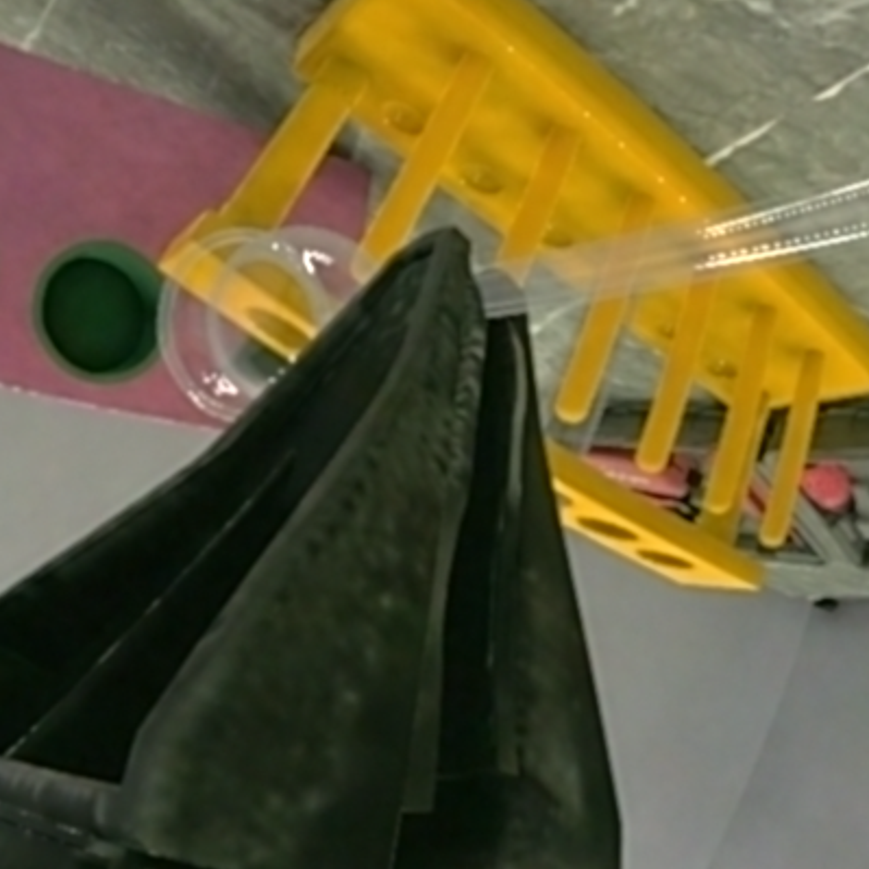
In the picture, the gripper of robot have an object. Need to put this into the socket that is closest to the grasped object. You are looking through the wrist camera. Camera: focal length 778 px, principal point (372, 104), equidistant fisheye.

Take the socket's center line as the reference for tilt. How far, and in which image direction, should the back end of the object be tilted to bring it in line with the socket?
6.7° to the left

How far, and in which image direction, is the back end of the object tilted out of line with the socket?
6.7° to the right

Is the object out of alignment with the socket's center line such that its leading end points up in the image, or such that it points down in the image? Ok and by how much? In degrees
1.2° down

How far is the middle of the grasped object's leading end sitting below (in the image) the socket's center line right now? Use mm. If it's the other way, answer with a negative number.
+8

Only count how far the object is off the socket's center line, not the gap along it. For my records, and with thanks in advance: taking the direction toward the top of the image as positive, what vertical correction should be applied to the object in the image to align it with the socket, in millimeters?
+8 mm

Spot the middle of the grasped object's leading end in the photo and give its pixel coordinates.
(246, 326)

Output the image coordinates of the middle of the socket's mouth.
(103, 311)

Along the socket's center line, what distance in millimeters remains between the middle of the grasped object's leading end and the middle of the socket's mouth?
Unclear when looking along the axis: roughly 91 to 117 mm. A side view would help.

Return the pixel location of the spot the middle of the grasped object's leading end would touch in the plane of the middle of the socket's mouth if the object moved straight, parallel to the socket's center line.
(112, 339)
